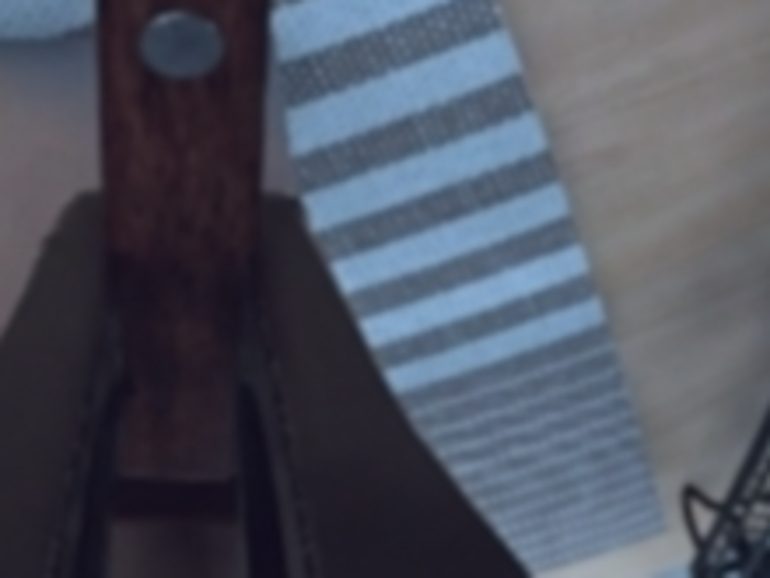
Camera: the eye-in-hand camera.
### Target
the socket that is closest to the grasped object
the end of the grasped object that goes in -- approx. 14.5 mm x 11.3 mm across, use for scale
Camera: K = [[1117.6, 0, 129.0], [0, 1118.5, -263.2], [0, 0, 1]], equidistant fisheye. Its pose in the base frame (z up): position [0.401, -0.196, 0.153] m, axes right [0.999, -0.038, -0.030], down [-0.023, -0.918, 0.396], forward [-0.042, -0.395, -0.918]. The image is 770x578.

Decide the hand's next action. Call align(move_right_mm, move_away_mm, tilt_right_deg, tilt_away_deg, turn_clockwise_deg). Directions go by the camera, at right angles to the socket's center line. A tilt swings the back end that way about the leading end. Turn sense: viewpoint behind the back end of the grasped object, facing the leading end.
align(0.2, 2.7, -1, 0, -3)
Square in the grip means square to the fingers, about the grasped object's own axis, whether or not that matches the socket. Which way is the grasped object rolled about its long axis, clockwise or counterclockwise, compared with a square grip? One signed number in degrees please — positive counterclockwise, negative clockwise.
-2
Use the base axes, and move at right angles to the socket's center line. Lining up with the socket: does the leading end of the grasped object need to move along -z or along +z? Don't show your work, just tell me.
-z
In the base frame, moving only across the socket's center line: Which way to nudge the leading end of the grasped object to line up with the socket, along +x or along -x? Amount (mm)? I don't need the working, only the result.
0.2 mm +x
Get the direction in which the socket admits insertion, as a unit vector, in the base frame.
[0.00, -1.00, 0.00]
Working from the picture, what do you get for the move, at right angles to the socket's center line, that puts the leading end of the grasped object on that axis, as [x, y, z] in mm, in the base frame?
[0.2, 0.0, -2.7]
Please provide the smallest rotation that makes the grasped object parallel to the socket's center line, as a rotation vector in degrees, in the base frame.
[0, 0, 1]
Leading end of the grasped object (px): (177,444)
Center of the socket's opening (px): (180,455)
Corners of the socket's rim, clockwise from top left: (95,398), (263,395), (271,514), (89,517)
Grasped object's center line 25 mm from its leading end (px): (180,315)
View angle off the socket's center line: 30°
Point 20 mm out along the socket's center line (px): (179,364)
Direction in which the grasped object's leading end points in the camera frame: [0.02, 0.92, 0.40]
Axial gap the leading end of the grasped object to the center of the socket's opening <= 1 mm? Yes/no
No
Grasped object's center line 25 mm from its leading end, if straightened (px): (175,315)
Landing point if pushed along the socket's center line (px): (178,475)
